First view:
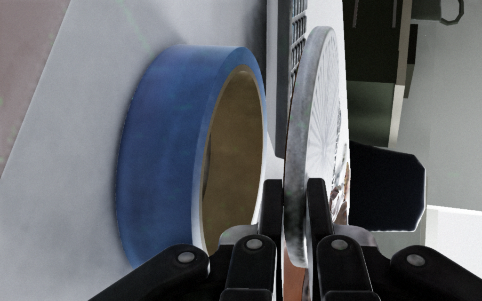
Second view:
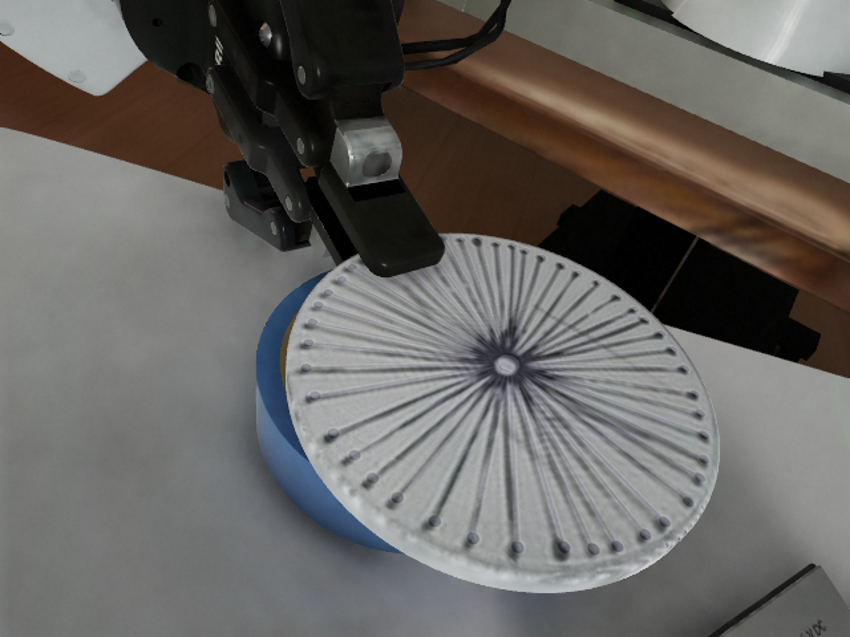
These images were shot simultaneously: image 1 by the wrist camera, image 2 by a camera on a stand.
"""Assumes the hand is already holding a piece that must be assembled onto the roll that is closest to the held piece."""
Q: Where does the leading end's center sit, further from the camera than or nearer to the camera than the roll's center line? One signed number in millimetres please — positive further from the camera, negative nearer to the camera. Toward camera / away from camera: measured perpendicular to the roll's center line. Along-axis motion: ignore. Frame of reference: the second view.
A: -19.9

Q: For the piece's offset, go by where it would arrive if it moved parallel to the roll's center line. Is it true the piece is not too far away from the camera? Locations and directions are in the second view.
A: Yes

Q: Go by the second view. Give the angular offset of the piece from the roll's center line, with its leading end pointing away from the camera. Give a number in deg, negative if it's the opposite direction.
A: -1

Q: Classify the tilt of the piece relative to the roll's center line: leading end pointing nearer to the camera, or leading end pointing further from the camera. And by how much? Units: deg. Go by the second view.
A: 1 deg nearer

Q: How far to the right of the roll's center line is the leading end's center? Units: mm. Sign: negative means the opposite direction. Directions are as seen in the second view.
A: 21.5

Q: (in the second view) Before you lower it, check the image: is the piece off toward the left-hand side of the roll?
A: No

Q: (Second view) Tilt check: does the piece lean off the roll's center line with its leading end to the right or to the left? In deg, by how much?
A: 0 deg

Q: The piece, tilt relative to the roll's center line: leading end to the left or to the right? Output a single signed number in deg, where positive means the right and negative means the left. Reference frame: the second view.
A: 0
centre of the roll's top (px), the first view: (237, 169)
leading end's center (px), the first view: (307, 146)
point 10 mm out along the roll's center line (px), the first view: (262, 172)
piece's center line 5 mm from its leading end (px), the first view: (318, 147)
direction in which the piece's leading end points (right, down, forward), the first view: [-0.95, -0.09, 0.29]
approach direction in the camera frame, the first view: [-0.95, -0.10, 0.28]
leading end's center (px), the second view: (500, 383)
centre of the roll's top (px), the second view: (423, 360)
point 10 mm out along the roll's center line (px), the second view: (429, 337)
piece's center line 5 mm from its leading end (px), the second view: (505, 370)
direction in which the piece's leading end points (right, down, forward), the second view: [-0.19, 0.71, 0.68]
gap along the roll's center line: 22.6 mm
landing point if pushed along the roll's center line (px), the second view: (478, 436)
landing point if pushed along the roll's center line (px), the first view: (257, 142)

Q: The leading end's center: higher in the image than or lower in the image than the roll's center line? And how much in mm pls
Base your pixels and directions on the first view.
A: 12.5 mm higher

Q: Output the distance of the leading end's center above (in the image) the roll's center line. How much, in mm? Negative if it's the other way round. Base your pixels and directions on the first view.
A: 12.5
